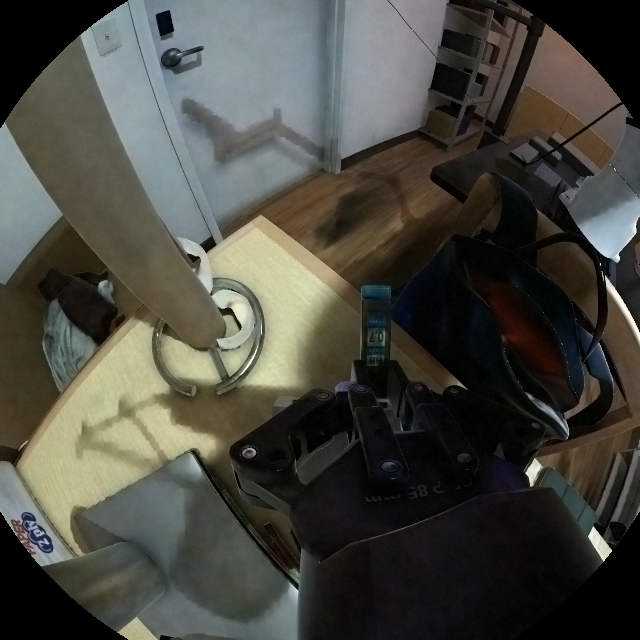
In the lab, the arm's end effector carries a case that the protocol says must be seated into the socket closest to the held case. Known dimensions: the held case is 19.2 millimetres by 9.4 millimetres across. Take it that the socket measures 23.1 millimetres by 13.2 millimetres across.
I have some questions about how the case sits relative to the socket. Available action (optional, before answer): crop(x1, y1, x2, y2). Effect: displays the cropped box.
crop(260, 300, 400, 440)
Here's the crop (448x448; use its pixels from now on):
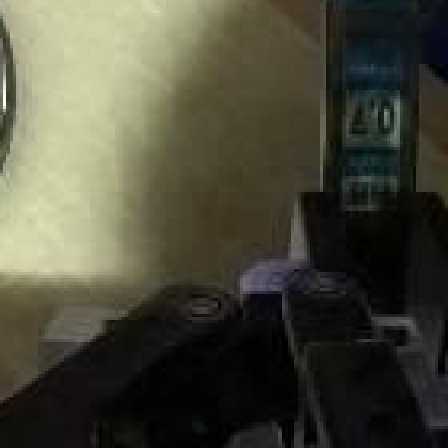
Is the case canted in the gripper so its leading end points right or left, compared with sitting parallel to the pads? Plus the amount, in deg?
0°
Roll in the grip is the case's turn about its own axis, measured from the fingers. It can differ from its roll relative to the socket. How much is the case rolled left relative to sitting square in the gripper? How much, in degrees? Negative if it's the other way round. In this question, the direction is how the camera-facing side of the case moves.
0
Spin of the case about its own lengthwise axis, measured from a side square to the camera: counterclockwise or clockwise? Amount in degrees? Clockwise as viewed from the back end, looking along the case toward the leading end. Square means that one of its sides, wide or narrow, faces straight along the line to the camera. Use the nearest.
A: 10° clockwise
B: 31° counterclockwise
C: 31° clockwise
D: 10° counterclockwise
D
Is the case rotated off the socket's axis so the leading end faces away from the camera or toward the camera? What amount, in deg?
away, 2°
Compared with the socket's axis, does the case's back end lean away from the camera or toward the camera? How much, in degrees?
toward, 2°
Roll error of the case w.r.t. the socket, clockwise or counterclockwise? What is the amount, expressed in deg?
clockwise, 1°
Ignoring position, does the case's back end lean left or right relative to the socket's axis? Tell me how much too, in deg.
left, 1°
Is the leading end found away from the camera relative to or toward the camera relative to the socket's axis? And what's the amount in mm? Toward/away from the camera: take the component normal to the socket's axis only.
Can't tell exactly from this view: somewhere between 4.0 mm toward and 6.0 mm away. I'd look again from closer, or from another side.
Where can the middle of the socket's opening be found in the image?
(363, 336)
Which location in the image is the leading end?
(362, 309)
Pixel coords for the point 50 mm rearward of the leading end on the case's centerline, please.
(370, 73)
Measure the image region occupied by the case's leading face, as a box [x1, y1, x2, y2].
[314, 301, 410, 316]
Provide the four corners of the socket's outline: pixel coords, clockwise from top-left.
(306, 326), (407, 327), (422, 345), (313, 346)
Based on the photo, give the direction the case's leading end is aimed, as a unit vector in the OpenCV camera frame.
[-0.01, 1.00, 0.01]
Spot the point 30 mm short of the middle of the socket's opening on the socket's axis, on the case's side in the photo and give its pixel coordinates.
(373, 199)
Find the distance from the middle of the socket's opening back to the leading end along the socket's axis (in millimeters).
6.3 mm
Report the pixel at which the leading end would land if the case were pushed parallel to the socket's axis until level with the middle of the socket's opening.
(359, 337)
